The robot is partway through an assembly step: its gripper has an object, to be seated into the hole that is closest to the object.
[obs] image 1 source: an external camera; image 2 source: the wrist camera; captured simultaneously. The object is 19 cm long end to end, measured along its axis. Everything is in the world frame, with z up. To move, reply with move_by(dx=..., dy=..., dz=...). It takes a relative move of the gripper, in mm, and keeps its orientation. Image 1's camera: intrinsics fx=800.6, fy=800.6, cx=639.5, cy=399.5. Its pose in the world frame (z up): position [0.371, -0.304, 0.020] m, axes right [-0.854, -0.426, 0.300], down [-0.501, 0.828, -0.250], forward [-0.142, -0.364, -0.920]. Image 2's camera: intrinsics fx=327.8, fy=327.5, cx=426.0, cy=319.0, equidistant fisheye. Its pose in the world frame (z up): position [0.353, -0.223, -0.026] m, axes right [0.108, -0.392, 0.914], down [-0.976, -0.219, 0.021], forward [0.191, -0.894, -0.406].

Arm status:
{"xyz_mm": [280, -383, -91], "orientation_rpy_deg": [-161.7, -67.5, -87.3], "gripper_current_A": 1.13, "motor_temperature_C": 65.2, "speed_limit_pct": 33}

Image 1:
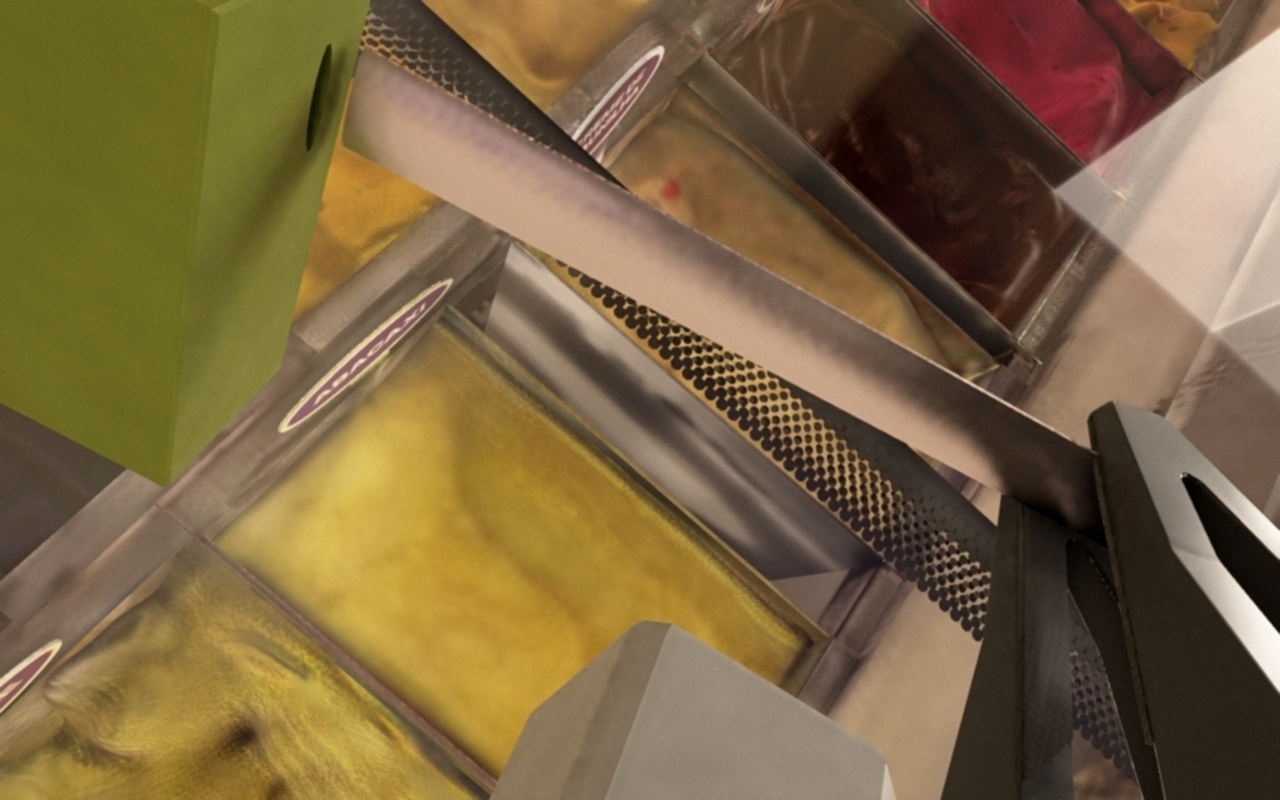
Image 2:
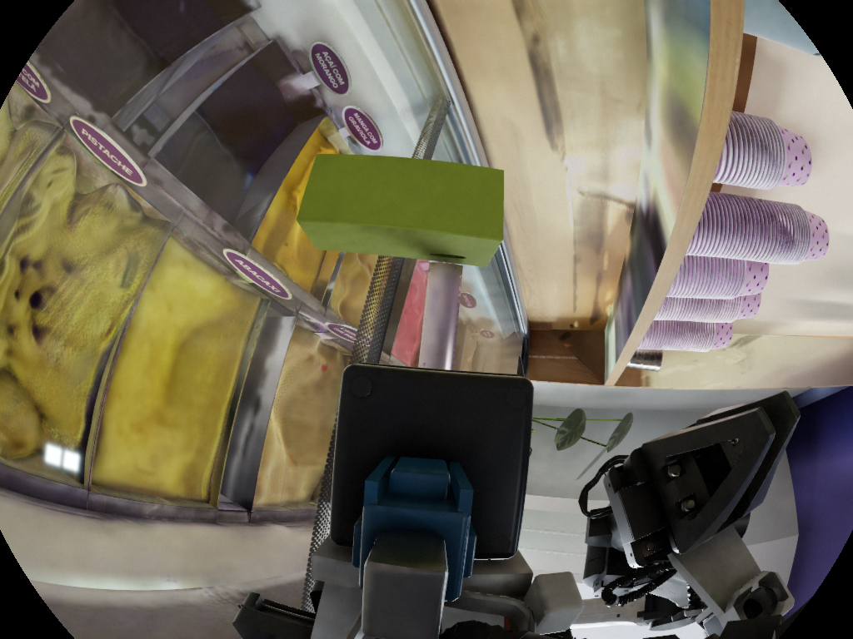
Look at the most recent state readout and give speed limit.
33%
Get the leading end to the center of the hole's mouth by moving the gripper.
move_by(dx=2, dy=4, dz=2)
